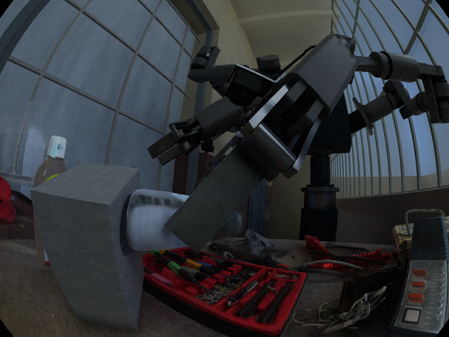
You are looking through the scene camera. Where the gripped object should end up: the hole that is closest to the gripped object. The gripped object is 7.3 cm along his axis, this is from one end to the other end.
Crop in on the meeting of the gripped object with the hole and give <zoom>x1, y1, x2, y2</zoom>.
<zoom>50, 130, 250, 330</zoom>
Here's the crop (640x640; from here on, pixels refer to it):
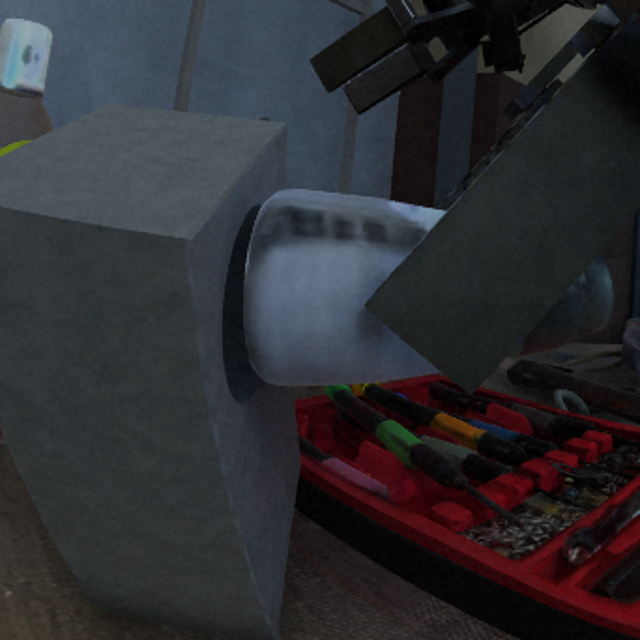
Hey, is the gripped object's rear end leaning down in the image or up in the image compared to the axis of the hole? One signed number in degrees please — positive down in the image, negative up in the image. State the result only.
-1
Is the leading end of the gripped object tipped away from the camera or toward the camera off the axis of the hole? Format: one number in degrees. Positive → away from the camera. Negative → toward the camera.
0
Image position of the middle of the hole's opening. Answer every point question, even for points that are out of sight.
(251, 303)
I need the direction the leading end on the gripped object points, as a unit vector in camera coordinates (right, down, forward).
[-0.96, -0.08, -0.25]
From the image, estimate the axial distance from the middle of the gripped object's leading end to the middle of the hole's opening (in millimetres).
2.9 mm
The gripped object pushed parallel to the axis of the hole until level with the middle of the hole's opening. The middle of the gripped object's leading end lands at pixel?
(252, 282)
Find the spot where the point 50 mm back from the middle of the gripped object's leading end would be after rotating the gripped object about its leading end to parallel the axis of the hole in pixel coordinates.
(502, 302)
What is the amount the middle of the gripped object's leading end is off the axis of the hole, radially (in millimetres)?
4.4 mm
